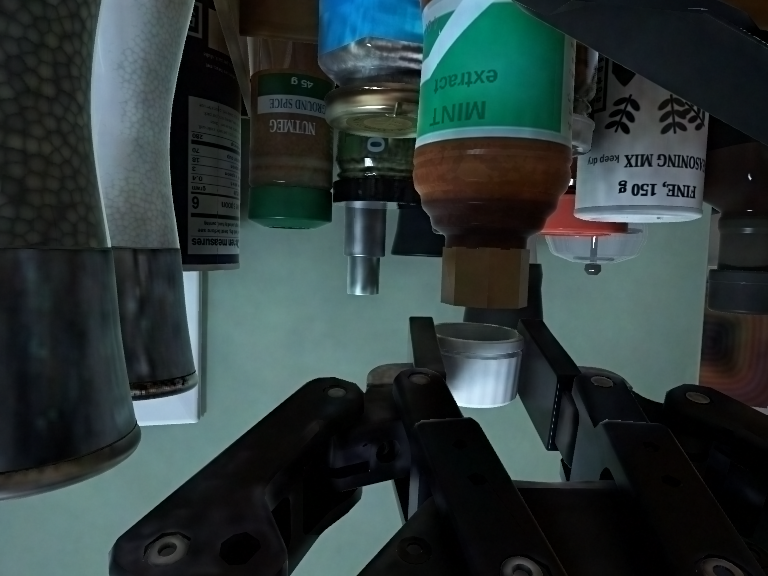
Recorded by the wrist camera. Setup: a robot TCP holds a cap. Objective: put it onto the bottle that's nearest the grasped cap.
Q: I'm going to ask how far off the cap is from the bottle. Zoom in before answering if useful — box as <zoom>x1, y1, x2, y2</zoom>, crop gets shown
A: <zoom>390, 250, 560, 420</zoom>
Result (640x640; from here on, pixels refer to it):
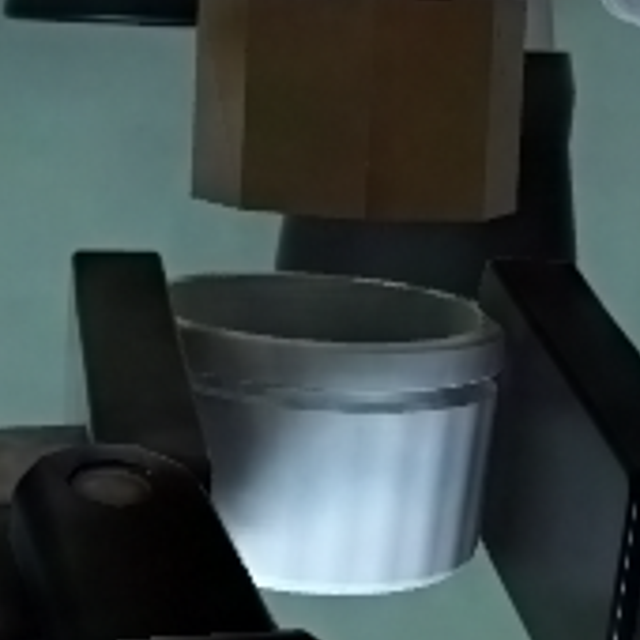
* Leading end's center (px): [315, 306]
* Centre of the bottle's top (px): [351, 204]
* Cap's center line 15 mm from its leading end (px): [304, 488]
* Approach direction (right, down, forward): [0.03, -1.00, -0.07]
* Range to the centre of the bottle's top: 16.4 cm

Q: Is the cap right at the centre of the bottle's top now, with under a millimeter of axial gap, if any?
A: No
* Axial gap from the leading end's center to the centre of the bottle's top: 8.7 mm
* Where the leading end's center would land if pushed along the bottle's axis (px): [320, 198]

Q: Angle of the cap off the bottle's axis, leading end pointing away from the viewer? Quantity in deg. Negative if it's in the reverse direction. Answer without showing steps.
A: -3

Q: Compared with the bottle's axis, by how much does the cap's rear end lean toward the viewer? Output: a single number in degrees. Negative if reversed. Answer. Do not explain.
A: -3

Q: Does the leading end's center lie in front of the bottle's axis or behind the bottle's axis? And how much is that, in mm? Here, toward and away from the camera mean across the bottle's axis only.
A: Hard to tell from this view: somewhere between 5.0 mm in front and 9.0 mm behind. A closer look or another angle would help.

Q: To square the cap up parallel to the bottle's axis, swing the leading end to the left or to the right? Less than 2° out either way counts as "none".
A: none
